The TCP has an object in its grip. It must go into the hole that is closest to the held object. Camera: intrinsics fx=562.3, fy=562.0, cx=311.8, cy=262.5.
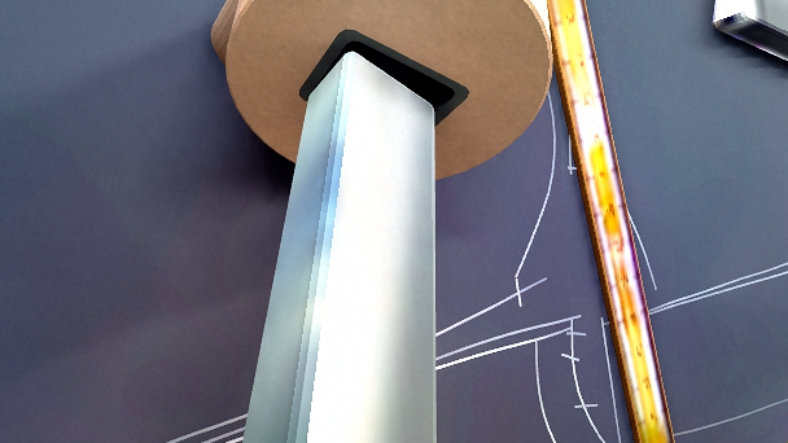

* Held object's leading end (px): (371, 99)
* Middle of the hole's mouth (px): (382, 93)
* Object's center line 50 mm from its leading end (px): (362, 198)
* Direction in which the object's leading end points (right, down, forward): [0.12, -0.81, 0.57]
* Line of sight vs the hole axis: 46°
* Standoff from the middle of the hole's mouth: 5 mm
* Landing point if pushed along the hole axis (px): (372, 89)

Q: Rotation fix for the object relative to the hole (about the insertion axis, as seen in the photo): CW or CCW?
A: CCW

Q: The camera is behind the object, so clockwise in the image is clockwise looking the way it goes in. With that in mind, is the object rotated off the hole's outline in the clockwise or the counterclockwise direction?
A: It's rotated off in the clockwise direction.

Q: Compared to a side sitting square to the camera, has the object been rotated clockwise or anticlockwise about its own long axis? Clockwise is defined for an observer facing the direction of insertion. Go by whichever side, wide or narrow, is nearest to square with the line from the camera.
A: Clockwise

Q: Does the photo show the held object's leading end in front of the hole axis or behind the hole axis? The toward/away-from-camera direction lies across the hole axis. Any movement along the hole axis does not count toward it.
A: In front

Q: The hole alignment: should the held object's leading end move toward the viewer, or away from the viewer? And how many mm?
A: Away, 2 mm

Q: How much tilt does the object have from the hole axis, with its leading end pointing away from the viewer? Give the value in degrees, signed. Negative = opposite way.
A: 8
